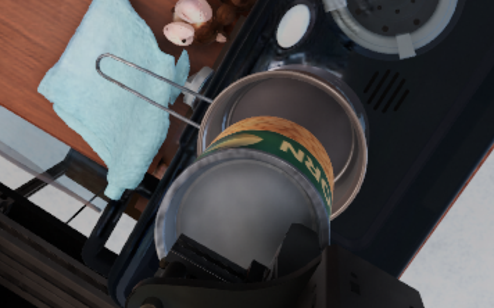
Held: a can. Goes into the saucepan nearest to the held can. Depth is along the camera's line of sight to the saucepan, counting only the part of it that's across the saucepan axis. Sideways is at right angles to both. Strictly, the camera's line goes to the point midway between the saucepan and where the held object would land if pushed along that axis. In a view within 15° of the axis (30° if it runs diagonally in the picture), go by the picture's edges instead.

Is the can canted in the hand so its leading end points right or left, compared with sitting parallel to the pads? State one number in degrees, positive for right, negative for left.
1
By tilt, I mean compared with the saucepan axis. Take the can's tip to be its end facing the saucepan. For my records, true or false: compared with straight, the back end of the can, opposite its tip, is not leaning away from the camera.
True
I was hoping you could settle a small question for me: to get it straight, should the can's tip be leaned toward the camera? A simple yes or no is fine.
Yes
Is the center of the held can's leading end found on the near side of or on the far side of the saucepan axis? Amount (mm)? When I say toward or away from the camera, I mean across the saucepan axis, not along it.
far side, 0.3 mm
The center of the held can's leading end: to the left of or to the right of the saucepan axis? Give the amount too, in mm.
left, 0.3 mm
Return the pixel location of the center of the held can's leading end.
[267, 180]
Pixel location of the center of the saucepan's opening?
[281, 155]
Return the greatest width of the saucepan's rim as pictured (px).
160 px
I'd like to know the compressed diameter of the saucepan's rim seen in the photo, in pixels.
150 px
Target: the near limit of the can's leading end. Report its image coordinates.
[296, 122]
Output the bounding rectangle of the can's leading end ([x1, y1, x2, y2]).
[201, 116, 333, 242]
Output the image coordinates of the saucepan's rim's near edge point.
[316, 85]
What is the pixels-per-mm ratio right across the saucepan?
1.8
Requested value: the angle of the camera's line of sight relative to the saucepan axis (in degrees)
25°
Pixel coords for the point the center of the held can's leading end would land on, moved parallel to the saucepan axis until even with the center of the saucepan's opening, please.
[280, 155]
